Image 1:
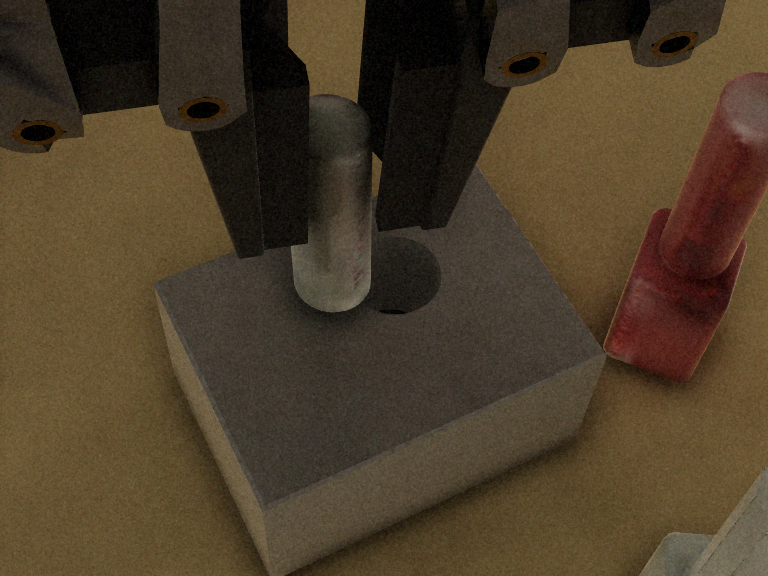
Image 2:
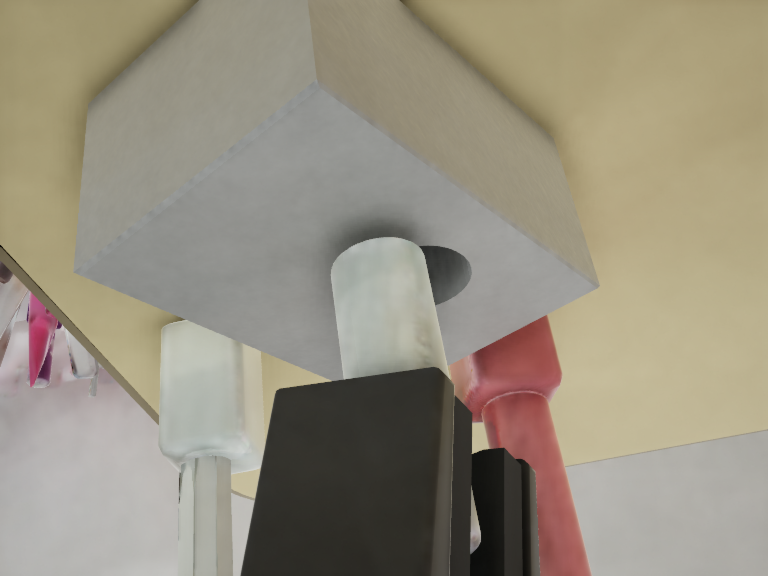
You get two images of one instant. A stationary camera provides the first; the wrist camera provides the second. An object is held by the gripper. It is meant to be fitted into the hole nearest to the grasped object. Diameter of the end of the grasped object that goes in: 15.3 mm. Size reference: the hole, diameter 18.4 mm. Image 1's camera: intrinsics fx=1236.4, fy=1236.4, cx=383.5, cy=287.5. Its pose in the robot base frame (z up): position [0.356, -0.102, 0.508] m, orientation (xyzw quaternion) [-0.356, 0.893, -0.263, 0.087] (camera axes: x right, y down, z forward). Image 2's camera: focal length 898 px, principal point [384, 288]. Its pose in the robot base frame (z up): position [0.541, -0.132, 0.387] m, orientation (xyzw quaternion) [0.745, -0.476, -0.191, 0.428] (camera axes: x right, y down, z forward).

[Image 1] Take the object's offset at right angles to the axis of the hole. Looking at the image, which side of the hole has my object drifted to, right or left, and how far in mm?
Left, 12 mm
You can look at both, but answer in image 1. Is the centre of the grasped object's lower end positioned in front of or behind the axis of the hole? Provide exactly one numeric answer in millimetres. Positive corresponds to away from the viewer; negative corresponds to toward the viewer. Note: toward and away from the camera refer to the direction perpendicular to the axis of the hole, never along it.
-5
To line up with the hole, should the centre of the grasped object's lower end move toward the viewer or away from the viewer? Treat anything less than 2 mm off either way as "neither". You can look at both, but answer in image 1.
Away
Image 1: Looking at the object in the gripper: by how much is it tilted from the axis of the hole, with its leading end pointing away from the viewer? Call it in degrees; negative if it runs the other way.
-2
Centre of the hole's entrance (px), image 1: [395, 274]
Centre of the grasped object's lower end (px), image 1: [332, 284]
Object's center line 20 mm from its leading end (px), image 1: [332, 222]
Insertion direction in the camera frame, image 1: [-0.03, 0.53, 0.85]
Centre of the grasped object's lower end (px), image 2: [376, 259]
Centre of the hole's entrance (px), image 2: [418, 279]
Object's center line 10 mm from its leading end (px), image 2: [386, 312]
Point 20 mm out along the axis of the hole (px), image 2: [436, 383]
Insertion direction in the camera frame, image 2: [-0.12, -0.82, 0.56]
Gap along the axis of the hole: 3 mm
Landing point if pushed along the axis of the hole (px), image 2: [374, 244]
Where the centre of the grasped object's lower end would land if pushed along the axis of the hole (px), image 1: [332, 292]
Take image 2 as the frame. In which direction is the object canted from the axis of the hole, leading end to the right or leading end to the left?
Left
